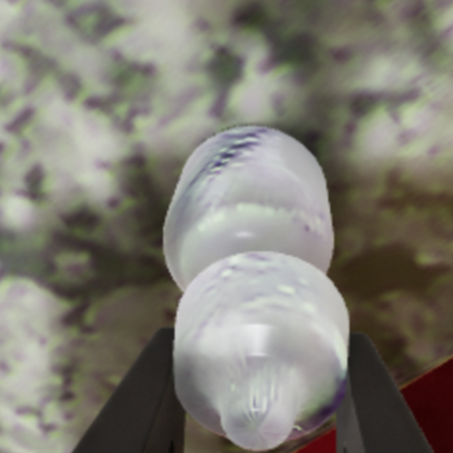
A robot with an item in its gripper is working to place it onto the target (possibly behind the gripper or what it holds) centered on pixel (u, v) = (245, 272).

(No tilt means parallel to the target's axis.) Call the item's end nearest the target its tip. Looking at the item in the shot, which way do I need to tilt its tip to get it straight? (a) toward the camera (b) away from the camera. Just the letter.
b

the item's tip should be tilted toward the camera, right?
no

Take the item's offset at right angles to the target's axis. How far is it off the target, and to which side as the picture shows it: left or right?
3 mm to the right

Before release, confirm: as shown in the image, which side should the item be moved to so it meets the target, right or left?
Left

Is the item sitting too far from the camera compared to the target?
No
